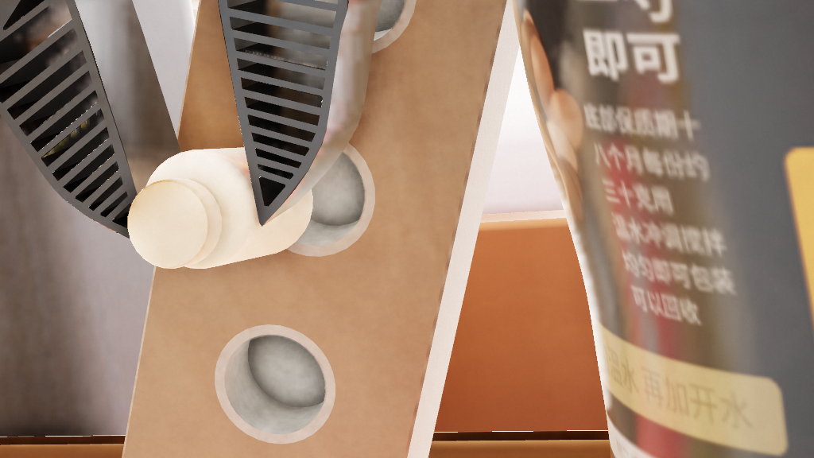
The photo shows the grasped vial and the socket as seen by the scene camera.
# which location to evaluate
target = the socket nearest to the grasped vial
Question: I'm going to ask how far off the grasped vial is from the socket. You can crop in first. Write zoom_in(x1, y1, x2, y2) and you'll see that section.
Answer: zoom_in(140, 80, 440, 380)
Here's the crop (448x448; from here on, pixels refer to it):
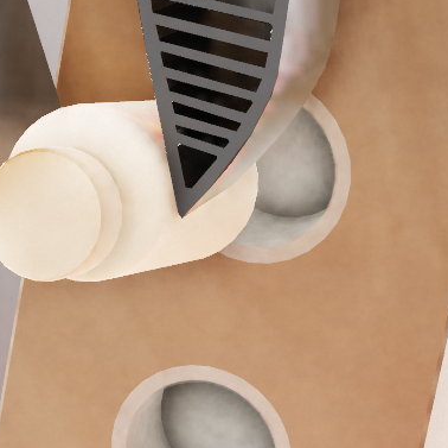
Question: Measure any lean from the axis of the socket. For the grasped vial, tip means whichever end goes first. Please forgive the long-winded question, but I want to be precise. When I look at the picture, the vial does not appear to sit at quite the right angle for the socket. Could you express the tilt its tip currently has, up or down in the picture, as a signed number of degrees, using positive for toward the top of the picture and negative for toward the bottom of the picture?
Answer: -11°
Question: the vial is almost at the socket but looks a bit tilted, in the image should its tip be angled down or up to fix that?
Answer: its tip should be angled up.
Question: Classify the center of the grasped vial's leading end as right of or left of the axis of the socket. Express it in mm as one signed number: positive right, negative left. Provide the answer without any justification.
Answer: -5
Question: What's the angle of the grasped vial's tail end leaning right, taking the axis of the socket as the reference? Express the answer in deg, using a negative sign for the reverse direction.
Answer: -2
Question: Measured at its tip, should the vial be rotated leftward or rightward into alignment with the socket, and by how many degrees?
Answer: Leftward, 2°
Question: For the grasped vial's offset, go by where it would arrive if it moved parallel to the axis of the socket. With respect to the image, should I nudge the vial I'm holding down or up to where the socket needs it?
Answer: down
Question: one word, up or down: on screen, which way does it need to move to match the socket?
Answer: down
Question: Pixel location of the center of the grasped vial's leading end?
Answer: (184, 179)
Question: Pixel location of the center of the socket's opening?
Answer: (256, 168)
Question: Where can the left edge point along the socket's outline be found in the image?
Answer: (177, 164)
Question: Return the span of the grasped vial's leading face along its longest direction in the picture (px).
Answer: 160
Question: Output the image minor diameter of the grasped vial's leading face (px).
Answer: 150
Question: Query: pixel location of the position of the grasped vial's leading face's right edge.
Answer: (261, 184)
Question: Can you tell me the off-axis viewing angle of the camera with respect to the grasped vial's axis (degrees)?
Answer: 19
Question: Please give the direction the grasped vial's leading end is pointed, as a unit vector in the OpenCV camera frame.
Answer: [0.25, -0.06, 0.97]
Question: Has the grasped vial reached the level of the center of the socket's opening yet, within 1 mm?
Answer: no
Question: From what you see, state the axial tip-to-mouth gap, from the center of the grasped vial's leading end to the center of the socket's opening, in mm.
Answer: 15
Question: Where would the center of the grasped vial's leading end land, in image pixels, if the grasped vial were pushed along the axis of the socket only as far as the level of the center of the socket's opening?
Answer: (217, 153)
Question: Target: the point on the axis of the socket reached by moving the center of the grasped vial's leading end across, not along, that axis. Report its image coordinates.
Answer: (225, 196)
